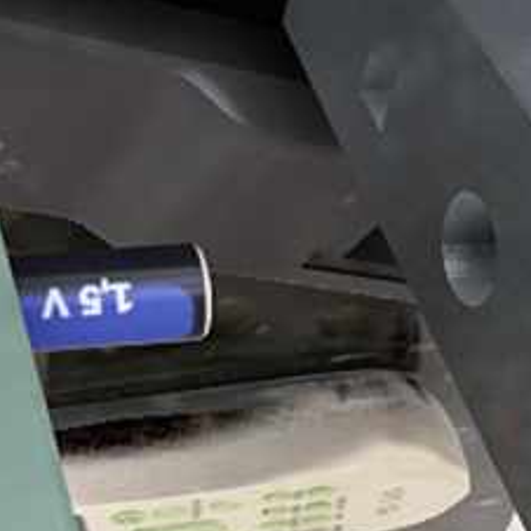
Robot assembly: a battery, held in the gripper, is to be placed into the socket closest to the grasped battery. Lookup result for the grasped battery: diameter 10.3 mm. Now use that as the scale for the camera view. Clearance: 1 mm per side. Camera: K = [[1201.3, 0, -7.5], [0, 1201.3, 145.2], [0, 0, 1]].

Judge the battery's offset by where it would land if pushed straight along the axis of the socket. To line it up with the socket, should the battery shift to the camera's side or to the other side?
the camera's side
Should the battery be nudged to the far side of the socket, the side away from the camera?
No
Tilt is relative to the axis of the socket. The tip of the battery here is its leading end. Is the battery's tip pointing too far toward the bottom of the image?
No
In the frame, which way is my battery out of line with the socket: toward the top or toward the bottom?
bottom
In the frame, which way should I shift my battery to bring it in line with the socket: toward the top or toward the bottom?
top
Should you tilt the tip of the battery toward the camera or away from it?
away
